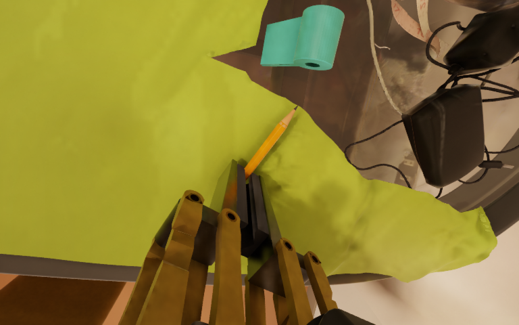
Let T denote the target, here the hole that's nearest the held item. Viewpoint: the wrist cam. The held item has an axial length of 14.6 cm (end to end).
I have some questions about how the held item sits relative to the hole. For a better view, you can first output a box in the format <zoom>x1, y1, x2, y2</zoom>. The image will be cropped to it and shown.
<zoom>250, 50, 350, 150</zoom>
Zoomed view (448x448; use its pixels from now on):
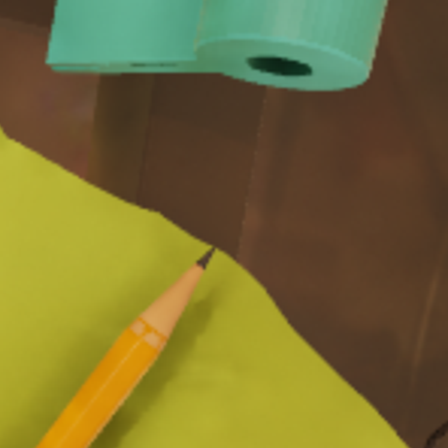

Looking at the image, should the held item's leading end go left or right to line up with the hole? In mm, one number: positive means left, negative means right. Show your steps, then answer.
Leading end at [214, 246], hole at [279, 66]
Gap along the axis ≈ 27.1 mm
Pushed straight in, it lands at [254, 67]
Its miss has a component of 24.5 px left
Scale that way ≈ 6.66 px/mm
Offset = 24.5 / 6.66 = 3.7 mm
=> -3.7

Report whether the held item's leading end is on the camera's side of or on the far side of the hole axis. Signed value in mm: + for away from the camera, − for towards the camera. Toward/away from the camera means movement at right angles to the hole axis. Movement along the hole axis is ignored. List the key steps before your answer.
Leading end at [214, 246], hole at [279, 66]
Gap along the axis ≈ 27.1 mm
Pushed straight in, it lands at [254, 67]
Its miss has a component of 4.6 px away from the camera
Scale that way ≈ 1.69 px/mm
Offset = 4.6 / 1.69 = 2.7 mm
=> 2.7

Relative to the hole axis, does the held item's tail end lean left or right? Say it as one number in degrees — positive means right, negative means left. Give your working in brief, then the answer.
Leading end at [214, 246]
30 mm back along its center line: [101, 395]
If it were straight, that would be at [175, 430]
The difference has a component of 79.3 px left
At about 5.98 px/mm, that's 79.3 / 5.98 = 13.3 mm
Its tail end leans asin(13.3 / 30) = 26° that way, so its leading end points right
=> -26

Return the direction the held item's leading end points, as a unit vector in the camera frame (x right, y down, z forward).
[0.59, -0.76, -0.28]

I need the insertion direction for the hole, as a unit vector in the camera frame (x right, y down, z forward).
[0.18, -0.96, -0.22]

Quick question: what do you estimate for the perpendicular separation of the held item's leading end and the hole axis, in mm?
4.6
